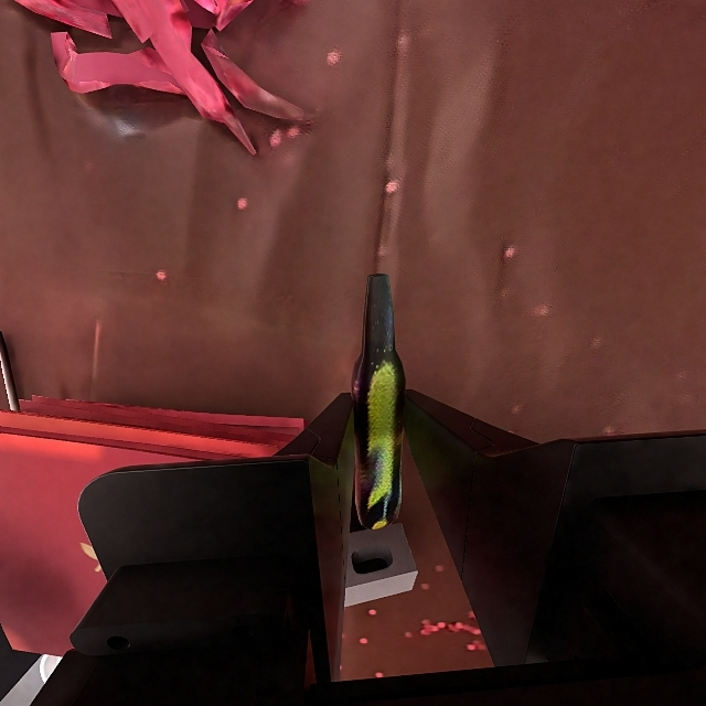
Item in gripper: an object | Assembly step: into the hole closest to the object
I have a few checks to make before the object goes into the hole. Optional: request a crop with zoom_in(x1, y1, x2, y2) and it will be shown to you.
zoom_in(240, 400, 480, 640)
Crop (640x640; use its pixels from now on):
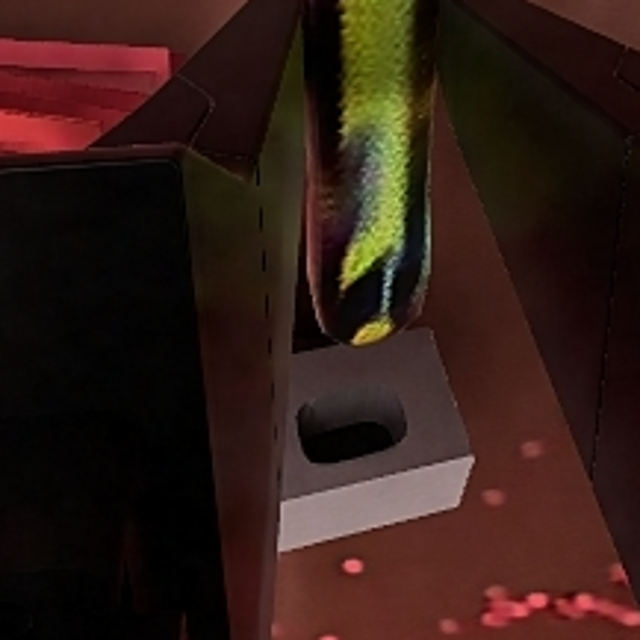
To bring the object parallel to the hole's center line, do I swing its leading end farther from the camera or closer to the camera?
Farther
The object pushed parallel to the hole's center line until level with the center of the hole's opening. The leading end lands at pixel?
[354, 424]
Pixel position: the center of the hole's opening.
[351, 422]
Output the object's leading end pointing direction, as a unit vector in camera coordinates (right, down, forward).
[0.03, 0.90, 0.43]
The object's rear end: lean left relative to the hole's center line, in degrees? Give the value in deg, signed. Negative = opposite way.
5
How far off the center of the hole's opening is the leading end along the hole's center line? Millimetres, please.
33.6 mm
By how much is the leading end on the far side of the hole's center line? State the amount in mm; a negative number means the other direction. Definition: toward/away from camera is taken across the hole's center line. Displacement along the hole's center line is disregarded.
-0.2
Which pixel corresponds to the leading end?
[368, 330]
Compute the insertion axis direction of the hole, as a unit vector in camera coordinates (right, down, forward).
[-0.04, 0.85, 0.53]
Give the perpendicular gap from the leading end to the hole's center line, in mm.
0.6
